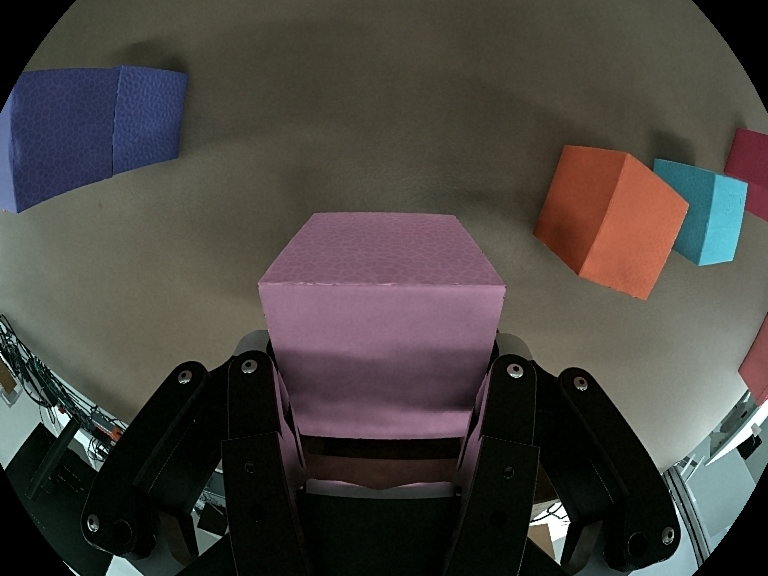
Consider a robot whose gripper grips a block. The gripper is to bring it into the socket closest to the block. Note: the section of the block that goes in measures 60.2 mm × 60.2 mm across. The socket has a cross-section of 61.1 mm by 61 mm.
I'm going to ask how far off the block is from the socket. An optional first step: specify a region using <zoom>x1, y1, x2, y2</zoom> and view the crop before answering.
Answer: <zoom>190, 190, 570, 570</zoom>
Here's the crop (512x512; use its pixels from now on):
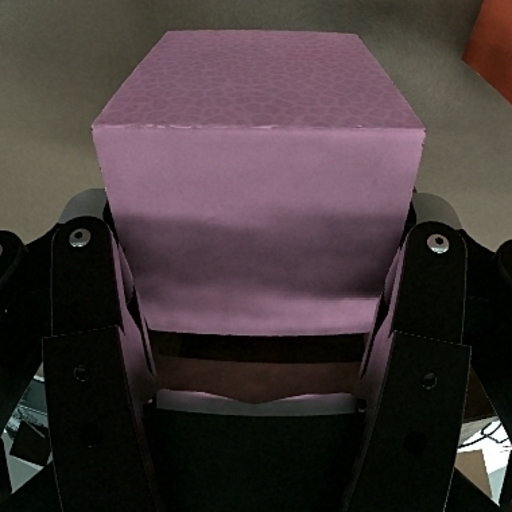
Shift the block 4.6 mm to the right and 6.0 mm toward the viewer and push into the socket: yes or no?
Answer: No. Turn the block 2° clockwise, as seen from its rear end. Then make that move, and guide it straight in.
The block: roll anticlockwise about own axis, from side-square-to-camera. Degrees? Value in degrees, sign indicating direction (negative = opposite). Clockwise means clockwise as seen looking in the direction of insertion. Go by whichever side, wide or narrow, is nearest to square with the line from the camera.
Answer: 0
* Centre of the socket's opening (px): (275, 276)
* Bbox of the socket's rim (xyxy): [157, 210, 388, 360]
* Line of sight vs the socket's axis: 40°
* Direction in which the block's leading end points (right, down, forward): [-0.01, 0.86, 0.51]
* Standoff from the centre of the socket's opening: 2.5 mm
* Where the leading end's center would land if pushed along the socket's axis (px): (260, 262)
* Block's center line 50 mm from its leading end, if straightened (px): (259, 114)
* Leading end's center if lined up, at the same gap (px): (275, 271)
